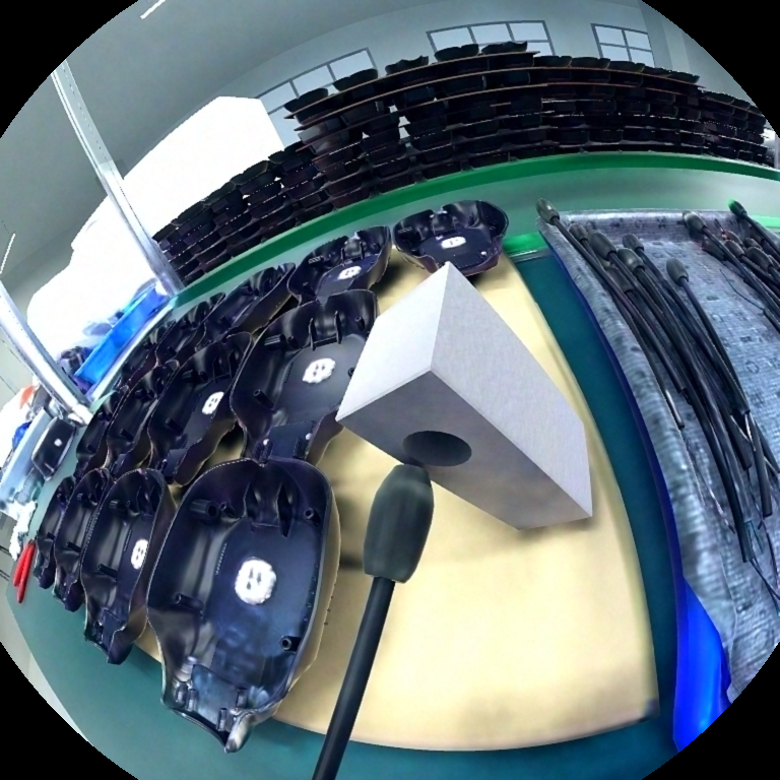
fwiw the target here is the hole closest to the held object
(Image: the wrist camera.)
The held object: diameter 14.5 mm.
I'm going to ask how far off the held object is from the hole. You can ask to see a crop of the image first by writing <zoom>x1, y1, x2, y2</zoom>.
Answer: <zoom>270, 330, 620, 680</zoom>
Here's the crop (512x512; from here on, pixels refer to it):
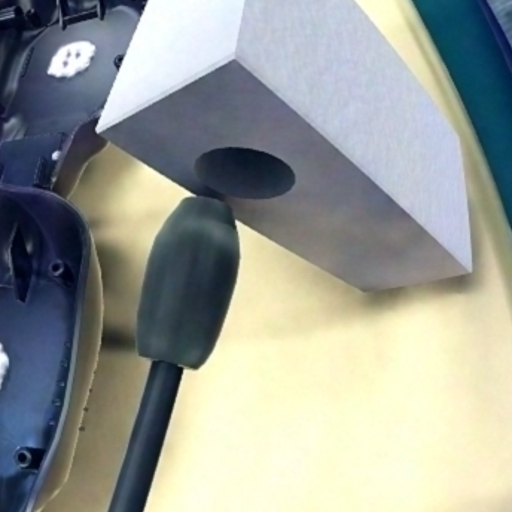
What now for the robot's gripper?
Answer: Shift the held object 4.9 mm right and 10.5 mm closer to the camera. Then guide it straight in.
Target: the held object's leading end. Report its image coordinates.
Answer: x=206, y=208
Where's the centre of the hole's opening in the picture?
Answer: x=244, y=175
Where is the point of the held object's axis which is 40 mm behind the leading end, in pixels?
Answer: x=148, y=444
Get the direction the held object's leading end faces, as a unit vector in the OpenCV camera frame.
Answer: [0.23, -0.77, 0.60]
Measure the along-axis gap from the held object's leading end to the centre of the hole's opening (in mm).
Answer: 1.7 mm
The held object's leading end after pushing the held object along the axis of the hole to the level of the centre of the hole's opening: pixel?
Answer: x=208, y=199
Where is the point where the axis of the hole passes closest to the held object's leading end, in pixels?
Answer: x=242, y=185
